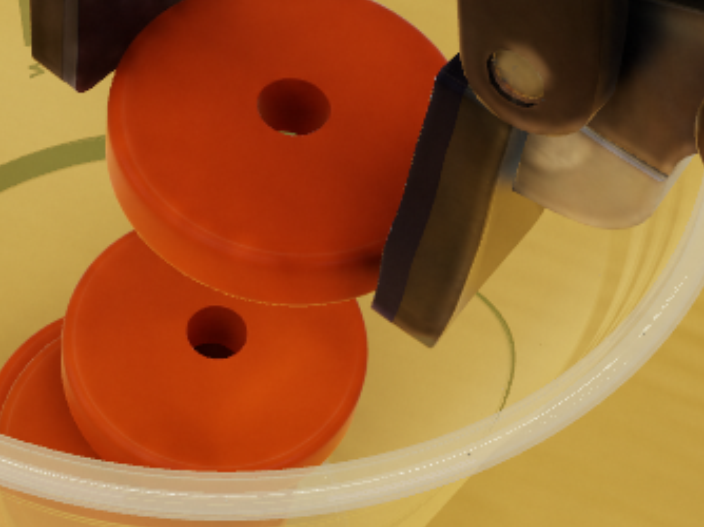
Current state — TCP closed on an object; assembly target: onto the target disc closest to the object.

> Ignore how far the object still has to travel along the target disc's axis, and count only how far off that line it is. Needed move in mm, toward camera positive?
1 mm
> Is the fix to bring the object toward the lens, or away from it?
Toward the lens, 1 mm.
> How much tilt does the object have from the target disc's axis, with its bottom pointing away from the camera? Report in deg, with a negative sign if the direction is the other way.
0
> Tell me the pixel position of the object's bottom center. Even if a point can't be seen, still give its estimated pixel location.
(284, 160)
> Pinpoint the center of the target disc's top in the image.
(217, 331)
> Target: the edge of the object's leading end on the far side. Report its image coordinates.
(301, 30)
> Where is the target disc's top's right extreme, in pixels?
(368, 354)
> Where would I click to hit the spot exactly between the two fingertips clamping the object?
(283, 145)
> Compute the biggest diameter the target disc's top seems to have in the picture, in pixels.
304 px
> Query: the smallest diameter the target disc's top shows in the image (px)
263 px
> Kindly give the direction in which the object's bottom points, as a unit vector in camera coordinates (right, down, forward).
[-0.09, 0.65, 0.76]
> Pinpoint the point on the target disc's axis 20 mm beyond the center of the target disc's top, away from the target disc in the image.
(228, 239)
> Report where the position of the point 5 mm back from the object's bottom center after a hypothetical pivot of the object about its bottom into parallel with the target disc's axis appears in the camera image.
(288, 131)
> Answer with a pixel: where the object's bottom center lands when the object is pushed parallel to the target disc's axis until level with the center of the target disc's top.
(255, 330)
